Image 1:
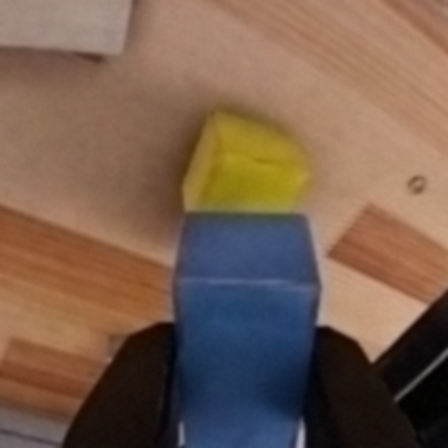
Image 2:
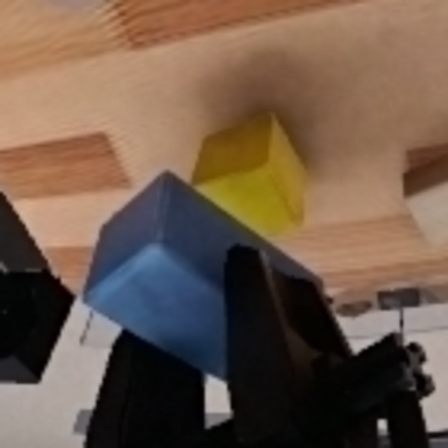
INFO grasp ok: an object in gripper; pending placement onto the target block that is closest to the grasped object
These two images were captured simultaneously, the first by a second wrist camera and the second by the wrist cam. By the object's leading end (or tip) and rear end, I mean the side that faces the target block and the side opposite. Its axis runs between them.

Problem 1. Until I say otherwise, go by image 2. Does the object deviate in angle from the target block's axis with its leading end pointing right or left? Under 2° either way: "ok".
left
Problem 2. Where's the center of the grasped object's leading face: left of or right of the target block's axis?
left
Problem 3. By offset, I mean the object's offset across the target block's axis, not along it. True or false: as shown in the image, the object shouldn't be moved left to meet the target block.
True
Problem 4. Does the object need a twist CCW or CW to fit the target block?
It needs a 19° twist CW.
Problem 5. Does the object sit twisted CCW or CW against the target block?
It sits twisted 19° CCW.
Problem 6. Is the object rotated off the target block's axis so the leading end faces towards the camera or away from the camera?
away
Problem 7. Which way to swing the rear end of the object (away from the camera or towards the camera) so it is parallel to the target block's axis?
away
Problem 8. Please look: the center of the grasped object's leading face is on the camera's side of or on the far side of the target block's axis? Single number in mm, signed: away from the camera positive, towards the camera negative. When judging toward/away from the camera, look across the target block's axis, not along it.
-12
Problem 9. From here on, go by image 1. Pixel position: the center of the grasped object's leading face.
(242, 310)
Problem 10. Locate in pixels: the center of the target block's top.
(249, 203)
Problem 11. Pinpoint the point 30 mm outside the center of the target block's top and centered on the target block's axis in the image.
(268, 266)
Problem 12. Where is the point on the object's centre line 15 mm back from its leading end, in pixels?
(242, 349)
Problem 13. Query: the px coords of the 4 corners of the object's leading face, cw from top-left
(182, 208), (309, 211), (287, 388), (190, 387)
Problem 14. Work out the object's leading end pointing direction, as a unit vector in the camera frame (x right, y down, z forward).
[-0.03, -0.68, 0.73]
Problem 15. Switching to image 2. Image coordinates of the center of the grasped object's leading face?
(216, 255)
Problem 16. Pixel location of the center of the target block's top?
(245, 209)
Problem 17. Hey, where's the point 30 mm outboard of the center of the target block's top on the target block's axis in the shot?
(232, 279)
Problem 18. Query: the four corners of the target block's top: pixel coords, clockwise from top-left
(185, 188), (265, 164), (303, 229), (228, 248)
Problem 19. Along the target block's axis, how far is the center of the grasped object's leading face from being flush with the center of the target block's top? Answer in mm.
33 mm
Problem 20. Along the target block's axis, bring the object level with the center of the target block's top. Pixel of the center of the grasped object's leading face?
(233, 179)
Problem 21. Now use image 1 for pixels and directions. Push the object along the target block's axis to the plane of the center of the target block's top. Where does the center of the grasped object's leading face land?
(226, 238)
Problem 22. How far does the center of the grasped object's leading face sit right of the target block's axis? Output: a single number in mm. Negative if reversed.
-9
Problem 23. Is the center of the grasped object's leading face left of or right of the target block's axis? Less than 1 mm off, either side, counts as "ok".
left
